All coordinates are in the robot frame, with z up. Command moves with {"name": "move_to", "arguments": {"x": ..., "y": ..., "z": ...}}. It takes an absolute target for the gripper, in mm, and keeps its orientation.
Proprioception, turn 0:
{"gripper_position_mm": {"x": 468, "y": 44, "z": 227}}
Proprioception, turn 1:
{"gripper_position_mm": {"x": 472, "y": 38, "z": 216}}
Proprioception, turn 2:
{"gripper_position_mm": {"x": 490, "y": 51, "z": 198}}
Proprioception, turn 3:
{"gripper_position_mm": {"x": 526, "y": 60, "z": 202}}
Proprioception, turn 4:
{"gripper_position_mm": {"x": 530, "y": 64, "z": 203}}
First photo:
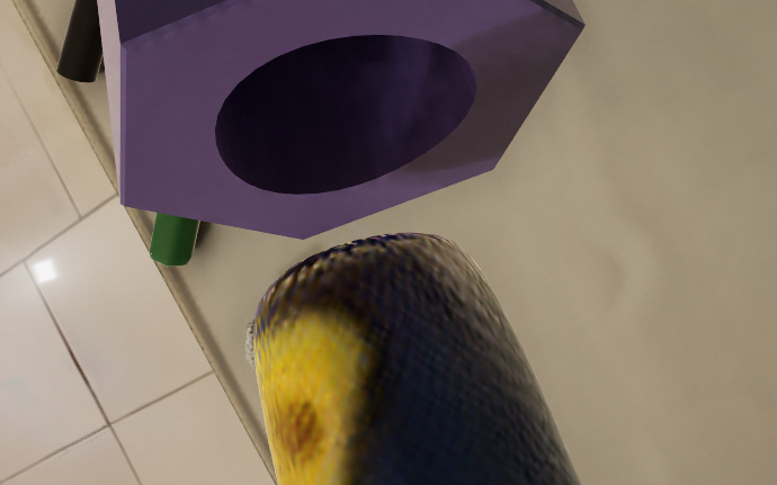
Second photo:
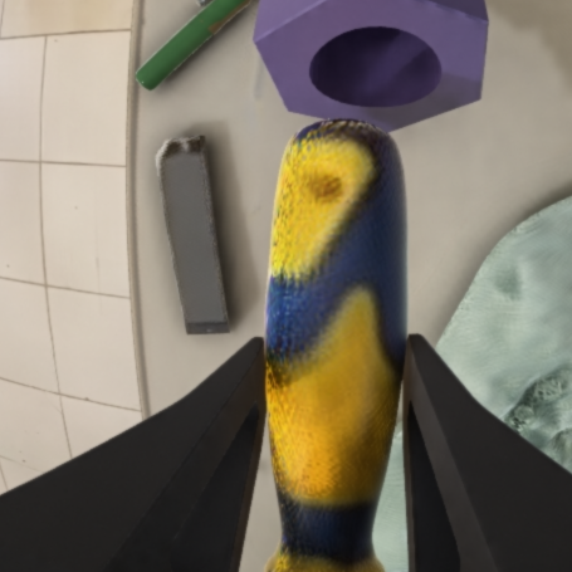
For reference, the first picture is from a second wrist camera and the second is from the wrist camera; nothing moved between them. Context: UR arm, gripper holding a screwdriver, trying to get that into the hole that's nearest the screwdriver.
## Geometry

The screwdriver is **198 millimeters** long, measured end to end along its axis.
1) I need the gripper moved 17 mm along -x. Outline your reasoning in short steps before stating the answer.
Now at {"x": 530, "y": 64, "z": 203}
Move by {"x": -17, "y": 0, "z": 0}
x: 530 - 17 = 513
y: 64 + 0 = 64
z: 203 + 0 = 203
So: {"name": "move_to", "arguments": {"x": 513, "y": 64, "z": 203}}
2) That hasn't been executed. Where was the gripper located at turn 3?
{"x": 526, "y": 60, "z": 202}
